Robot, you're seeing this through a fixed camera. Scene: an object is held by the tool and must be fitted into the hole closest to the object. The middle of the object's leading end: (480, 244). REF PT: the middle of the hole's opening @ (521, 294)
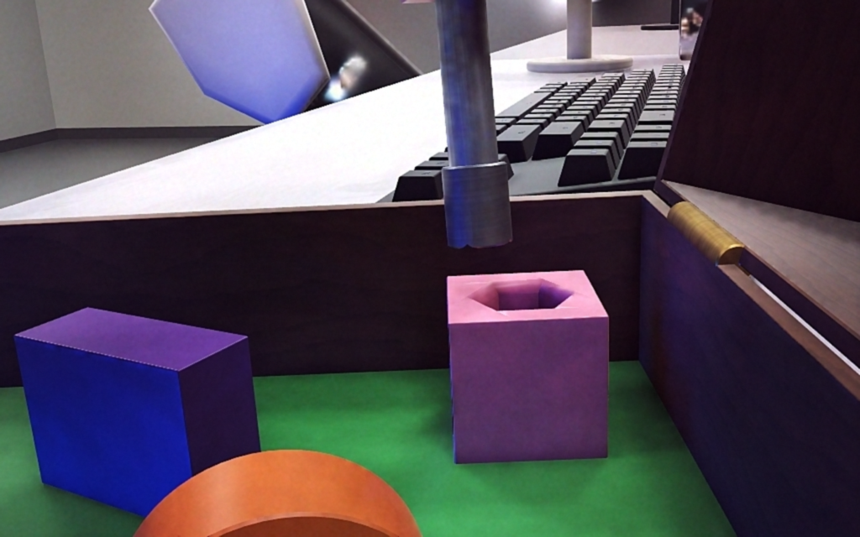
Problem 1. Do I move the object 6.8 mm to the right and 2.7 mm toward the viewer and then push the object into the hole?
No. Swing the object's tail end 3° to the right and 8° toward the viewer, pivoting on its leading end. Then make that move, and guide it straight in.
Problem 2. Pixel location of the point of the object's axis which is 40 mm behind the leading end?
(461, 11)
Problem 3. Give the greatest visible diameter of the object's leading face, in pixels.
65 px
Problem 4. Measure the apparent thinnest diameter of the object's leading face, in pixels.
7 px
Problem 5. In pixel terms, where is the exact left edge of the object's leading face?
(448, 246)
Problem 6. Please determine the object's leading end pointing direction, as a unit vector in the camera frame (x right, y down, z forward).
[0.09, 0.99, 0.14]
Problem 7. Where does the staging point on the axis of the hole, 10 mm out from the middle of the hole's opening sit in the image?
(519, 239)
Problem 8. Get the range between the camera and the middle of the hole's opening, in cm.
15.8 cm
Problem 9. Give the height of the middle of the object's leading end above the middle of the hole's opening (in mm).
8.6 mm
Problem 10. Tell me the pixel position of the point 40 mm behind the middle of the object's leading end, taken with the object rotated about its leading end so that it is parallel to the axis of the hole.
(472, 8)
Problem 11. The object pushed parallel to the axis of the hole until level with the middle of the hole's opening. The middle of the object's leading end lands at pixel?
(482, 290)
